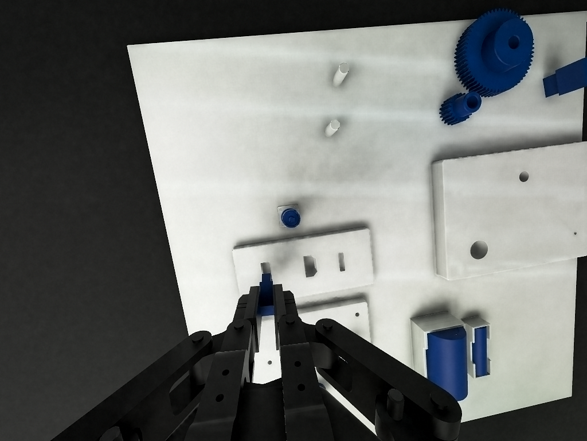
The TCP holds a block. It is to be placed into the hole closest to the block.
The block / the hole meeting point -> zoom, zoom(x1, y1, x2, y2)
zoom(230, 230, 330, 330)
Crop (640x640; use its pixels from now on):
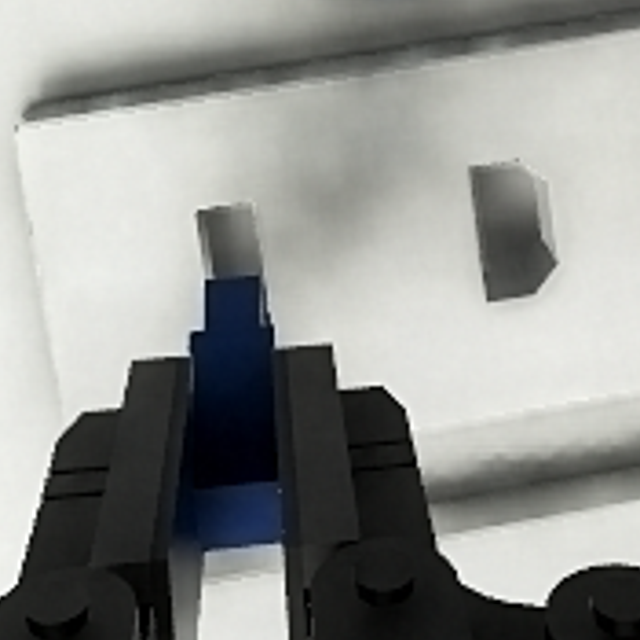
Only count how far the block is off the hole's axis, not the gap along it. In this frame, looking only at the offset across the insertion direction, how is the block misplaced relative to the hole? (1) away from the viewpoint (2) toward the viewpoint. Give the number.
1
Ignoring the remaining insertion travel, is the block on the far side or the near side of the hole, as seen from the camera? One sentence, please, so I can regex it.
It is on the far side.
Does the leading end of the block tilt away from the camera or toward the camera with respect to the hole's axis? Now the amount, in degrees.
toward, 21°
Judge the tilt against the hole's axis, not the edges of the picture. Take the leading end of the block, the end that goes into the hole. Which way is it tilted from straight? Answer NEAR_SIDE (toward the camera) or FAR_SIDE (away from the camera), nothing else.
NEAR_SIDE
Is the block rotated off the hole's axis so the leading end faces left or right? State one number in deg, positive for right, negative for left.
-3
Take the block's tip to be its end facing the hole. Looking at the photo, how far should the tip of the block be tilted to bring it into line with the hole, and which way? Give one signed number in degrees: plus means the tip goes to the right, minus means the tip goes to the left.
3°
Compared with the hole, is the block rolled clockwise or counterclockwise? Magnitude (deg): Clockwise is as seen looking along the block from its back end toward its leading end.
clockwise, 5°
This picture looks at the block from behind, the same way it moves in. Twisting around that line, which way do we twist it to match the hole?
Counterclockwise.
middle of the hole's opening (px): [235, 277]
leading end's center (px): [237, 334]
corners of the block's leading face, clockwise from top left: [204, 279], [259, 274], [269, 386], [216, 391]
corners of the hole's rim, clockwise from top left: [194, 210], [253, 200], [274, 343], [217, 353]
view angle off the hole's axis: 21°
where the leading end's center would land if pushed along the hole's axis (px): [240, 291]
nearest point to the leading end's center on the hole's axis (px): [232, 319]
